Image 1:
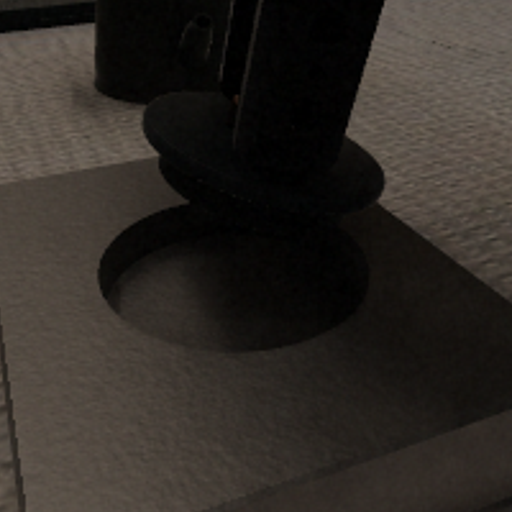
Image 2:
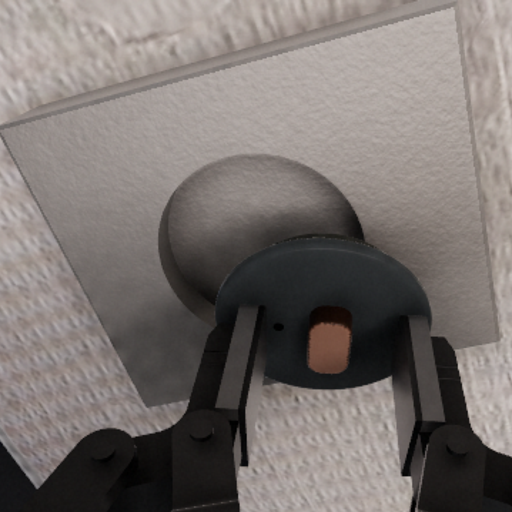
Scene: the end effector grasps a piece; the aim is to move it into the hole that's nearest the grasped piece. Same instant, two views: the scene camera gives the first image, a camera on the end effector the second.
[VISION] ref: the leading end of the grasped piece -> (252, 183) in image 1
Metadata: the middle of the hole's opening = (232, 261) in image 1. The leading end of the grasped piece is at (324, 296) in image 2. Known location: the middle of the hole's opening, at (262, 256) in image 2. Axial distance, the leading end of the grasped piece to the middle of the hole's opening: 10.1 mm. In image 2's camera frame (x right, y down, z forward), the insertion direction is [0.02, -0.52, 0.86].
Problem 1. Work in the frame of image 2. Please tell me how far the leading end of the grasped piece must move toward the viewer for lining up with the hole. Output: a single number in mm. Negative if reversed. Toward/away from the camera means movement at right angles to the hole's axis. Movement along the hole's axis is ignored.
4.4
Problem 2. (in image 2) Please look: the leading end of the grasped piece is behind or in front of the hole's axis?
Behind
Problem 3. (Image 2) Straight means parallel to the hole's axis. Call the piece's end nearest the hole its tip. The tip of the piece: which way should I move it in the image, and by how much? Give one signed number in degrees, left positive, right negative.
-2.3°
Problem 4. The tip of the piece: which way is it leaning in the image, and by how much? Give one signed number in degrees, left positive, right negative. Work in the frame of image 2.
2.3°
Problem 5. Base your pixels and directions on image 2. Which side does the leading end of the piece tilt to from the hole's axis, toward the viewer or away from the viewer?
Toward
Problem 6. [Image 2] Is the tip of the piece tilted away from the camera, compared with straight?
No
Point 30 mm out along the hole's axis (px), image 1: (232, 141)
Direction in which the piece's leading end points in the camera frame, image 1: [-0.25, 0.82, 0.51]
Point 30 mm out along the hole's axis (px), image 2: (247, 307)
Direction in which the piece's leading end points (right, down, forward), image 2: [0.03, -0.73, 0.68]
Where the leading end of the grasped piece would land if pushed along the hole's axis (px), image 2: (325, 280)
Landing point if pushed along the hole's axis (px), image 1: (251, 218)
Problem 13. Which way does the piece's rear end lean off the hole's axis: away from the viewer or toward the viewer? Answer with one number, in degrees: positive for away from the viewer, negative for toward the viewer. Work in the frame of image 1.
2.2
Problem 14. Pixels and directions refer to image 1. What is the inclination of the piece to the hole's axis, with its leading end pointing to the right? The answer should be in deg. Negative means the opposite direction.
-15.7
